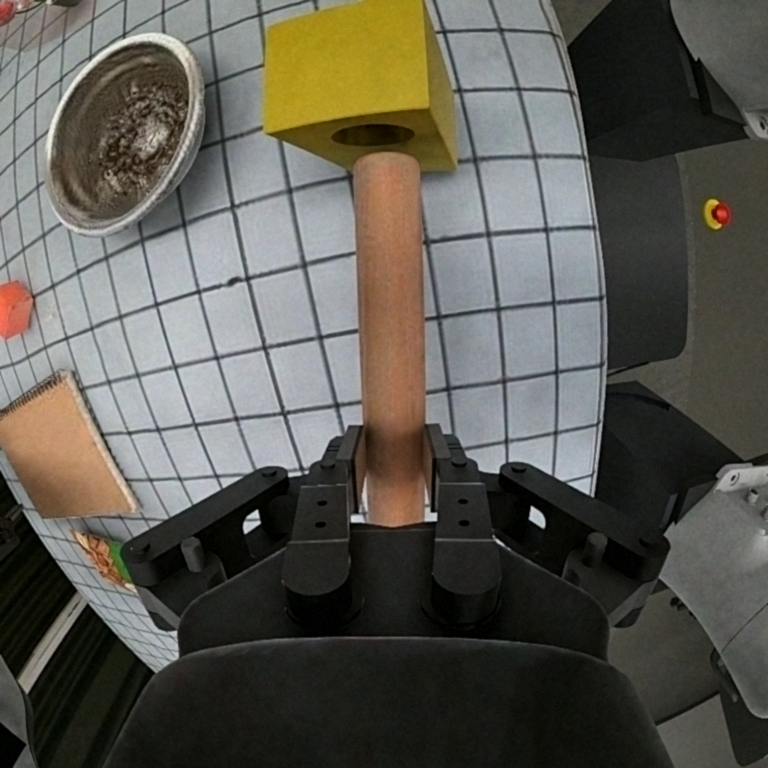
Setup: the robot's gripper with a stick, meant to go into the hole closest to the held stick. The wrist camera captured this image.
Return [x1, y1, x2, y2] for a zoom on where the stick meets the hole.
[230, 90, 530, 390]
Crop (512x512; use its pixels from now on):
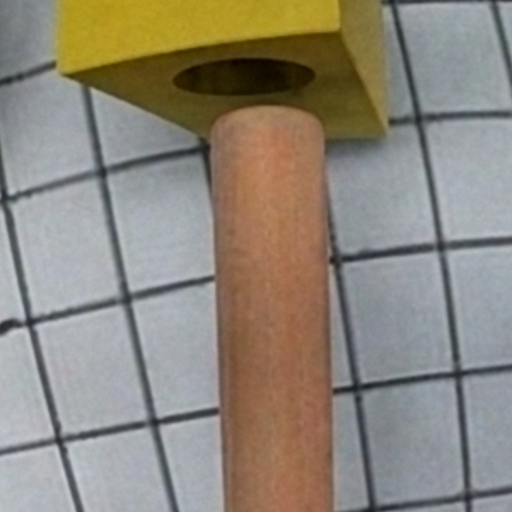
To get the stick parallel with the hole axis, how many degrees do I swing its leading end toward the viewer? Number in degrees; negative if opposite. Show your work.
If it were straight, the stick would be seen about 76° from end-on
It's seen about 68° from end-on
Its back end leans 76 - 68 = 8° toward the viewer, so its leading end points away from the viewer
Final answer: 8
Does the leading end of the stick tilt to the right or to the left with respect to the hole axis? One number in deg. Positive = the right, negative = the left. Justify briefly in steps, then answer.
Leading end at (265, 120)
50 mm back along its center line: (272, 316)
If it were straight, that would be at (271, 316)
The difference has a component of 0.8 px to the right
At about 4.12 px/mm, that's 0.8 / 4.12 = 0.2 mm
Its back end leans asin(0.2 / 50) = 0° that way
Final answer: 0
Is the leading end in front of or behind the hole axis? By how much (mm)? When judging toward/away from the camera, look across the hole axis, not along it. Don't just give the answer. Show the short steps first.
Leading end at (265, 120), hole at (243, 78)
Gap along the axis ≈ 8.1 mm
Pushed straight in, it lands at (264, 89)
Its miss has a component of 12.0 px away from the viewer
Scale that way ≈ 1.14 px/mm
Offset = 12.0 / 1.14 = 10.5 mm
Final answer: 10.5 mm behind
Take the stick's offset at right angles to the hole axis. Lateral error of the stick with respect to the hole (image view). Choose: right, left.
Right
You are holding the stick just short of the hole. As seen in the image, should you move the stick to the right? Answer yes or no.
No
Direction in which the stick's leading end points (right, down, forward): [-0.03, -0.98, -0.22]
